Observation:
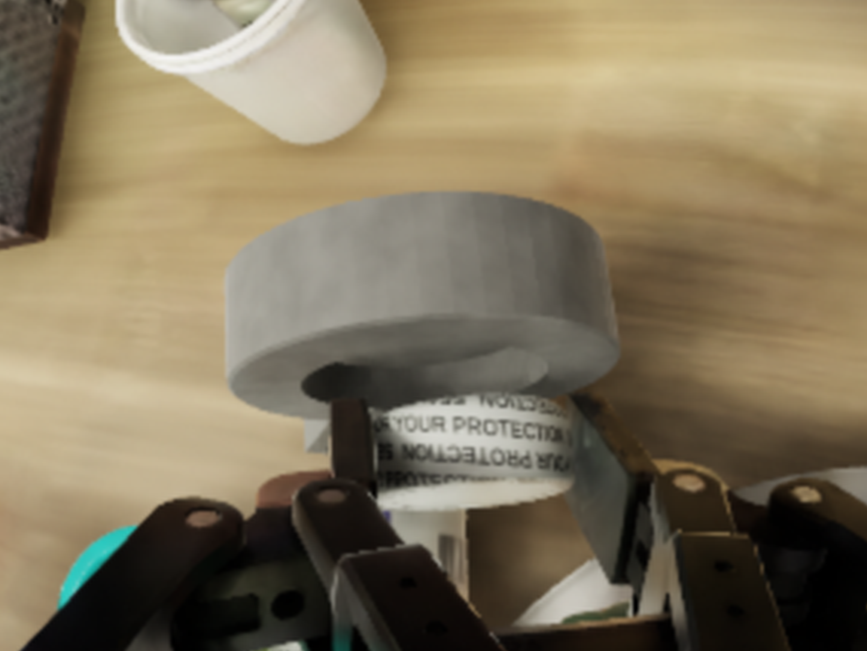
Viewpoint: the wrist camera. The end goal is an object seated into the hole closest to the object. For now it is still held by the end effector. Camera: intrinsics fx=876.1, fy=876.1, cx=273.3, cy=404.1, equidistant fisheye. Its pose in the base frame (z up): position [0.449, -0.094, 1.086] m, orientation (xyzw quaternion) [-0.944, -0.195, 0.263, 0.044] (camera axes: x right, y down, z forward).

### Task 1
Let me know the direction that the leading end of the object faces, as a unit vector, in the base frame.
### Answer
[-0.49, 0.87, -0.02]

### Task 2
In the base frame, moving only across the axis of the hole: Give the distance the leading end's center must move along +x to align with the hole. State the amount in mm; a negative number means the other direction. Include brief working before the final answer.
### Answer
Move right ≈ -7.4 mm, along [0.84, 0.46, -0.29]
Move to the far side ≈ -10.9 mm, along [-0.25, -0.14, -0.96]
x: -7.4 × 0.84 + -10.9 × -0.25 = -3.5 mm
So: -3.5

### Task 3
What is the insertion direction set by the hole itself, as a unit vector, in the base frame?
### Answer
[-0.48, 0.88, 0.00]

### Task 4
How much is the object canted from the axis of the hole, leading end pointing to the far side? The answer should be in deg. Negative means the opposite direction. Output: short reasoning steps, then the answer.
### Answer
If it were straight, the object would be seen about 78° from end-on
It's seen about 77° from end-on
Its rear end leans 78 - 77 = 1° to the near side, so its leading end points to the far side
So: +1

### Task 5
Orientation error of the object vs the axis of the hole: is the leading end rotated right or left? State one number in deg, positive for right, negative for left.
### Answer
0

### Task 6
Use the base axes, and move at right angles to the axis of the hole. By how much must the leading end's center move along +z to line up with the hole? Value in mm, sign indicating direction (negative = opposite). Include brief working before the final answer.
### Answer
Move right ≈ -7.4 mm, along [0.84, 0.46, -0.29]
Move to the far side ≈ -10.9 mm, along [-0.25, -0.14, -0.96]
z: -7.4 × -0.29 + -10.9 × -0.96 = 12.6 mm
So: +12.6

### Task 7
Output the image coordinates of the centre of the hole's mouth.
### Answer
[424, 381]

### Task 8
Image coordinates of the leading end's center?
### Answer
[466, 418]

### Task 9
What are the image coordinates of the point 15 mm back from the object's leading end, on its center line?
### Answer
[472, 494]

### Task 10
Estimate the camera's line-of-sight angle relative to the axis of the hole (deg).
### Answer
76°

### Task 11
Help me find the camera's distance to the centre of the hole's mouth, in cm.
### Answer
16.2 cm

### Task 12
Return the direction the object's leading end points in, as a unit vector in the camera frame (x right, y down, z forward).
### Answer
[-0.03, -0.97, 0.25]

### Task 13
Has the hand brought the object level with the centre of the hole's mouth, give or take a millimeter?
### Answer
No

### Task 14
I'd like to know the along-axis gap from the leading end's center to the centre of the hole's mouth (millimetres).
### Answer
5.4 mm

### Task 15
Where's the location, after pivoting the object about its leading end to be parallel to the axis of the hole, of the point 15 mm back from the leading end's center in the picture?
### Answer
[472, 494]

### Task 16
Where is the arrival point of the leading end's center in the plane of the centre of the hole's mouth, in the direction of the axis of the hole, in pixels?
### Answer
[464, 391]
